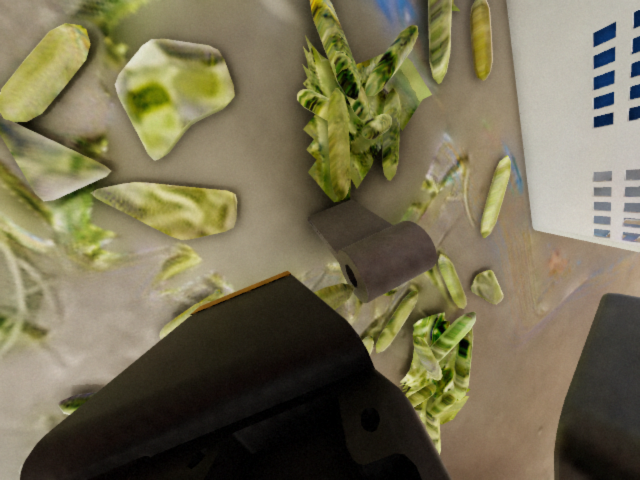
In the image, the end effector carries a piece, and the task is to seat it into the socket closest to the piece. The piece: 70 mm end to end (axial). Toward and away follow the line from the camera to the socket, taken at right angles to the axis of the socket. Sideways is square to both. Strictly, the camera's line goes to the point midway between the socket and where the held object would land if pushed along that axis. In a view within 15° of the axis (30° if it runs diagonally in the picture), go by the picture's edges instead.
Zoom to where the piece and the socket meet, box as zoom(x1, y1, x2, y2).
zoom(290, 240, 390, 340)
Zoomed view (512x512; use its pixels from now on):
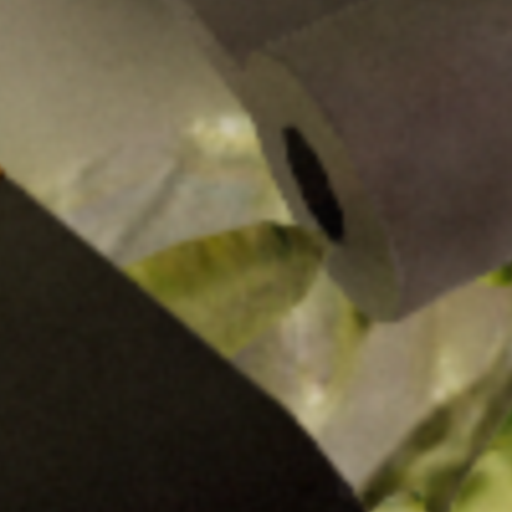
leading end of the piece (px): (327, 239)
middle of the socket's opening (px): (313, 185)
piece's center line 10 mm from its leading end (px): (240, 280)
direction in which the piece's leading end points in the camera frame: [0.91, -0.40, 0.12]
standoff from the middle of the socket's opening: 1 mm
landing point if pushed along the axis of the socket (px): (337, 234)
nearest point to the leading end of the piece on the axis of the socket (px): (303, 190)
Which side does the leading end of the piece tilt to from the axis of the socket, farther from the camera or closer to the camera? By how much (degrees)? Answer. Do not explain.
4.6° closer
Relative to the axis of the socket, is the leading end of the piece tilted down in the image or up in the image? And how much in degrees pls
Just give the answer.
1.1° down
